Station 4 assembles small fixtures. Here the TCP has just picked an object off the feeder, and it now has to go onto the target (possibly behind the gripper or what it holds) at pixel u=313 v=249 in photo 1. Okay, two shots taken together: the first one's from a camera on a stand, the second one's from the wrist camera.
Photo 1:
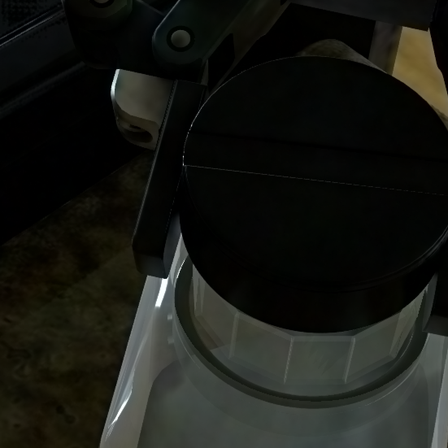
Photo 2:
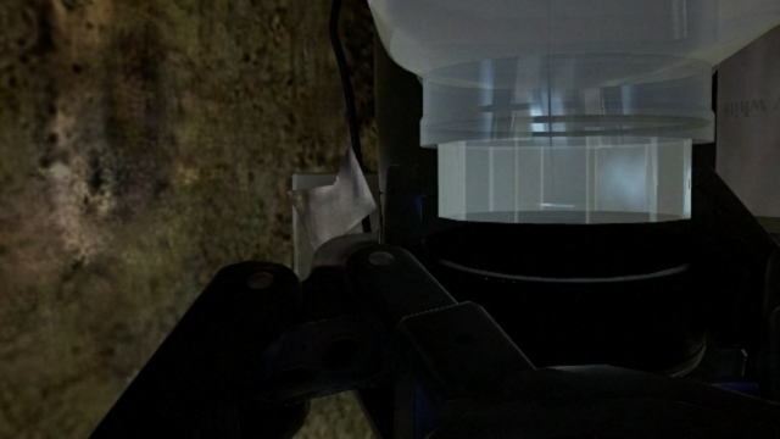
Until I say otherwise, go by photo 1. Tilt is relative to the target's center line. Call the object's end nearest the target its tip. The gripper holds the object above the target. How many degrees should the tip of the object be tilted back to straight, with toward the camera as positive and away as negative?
+7.7°

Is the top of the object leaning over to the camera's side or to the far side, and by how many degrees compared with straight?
To the camera's side, 7.7 degrees.

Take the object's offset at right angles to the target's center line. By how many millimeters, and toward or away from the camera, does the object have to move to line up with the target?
3.9 mm toward the camera.

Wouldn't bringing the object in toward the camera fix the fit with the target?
Yes

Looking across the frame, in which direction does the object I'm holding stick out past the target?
To the left.
